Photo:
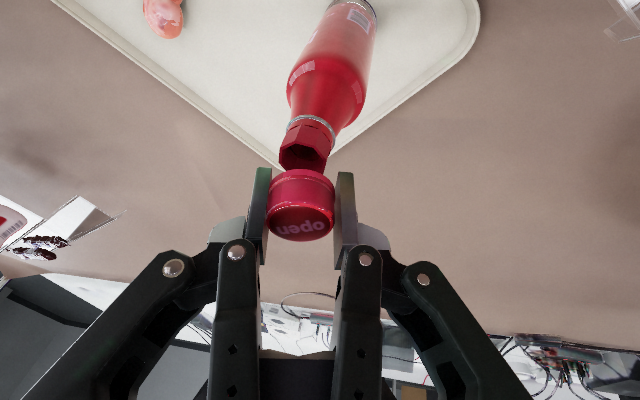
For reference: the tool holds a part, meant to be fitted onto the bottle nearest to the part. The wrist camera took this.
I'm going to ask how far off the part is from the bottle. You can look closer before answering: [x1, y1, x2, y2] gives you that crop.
[250, 90, 410, 250]
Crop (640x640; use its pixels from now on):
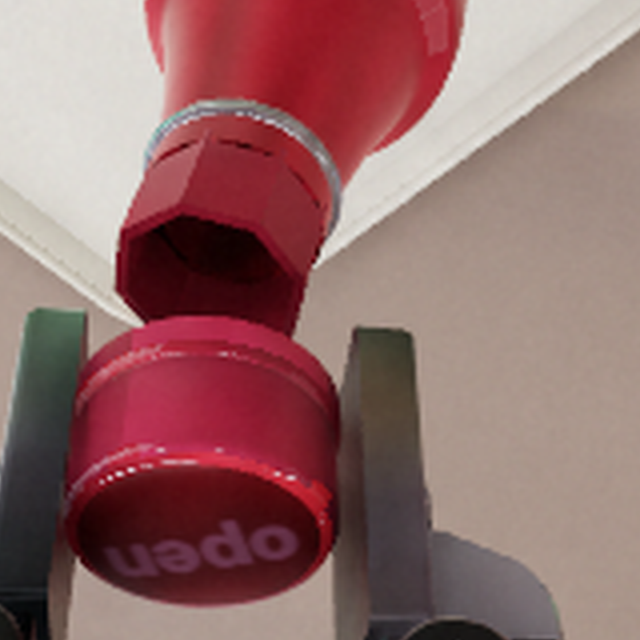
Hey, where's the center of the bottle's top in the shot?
(208, 286)
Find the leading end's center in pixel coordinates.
(207, 412)
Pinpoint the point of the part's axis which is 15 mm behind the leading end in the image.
(200, 522)
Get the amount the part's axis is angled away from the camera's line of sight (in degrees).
49 deg
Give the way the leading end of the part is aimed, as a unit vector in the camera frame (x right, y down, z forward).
[0.01, -0.76, 0.65]
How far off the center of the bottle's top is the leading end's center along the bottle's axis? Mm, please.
17.0 mm
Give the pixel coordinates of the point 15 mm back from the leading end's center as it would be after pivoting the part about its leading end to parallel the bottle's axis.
(173, 519)
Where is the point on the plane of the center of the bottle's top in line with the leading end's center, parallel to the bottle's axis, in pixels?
(240, 308)
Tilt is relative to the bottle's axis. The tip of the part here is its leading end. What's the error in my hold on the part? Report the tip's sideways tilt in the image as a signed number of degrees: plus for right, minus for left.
-10°
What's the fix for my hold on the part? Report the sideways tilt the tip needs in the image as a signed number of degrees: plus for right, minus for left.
10°
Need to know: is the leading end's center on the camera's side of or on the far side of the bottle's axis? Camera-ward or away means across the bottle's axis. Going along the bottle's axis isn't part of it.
Far side
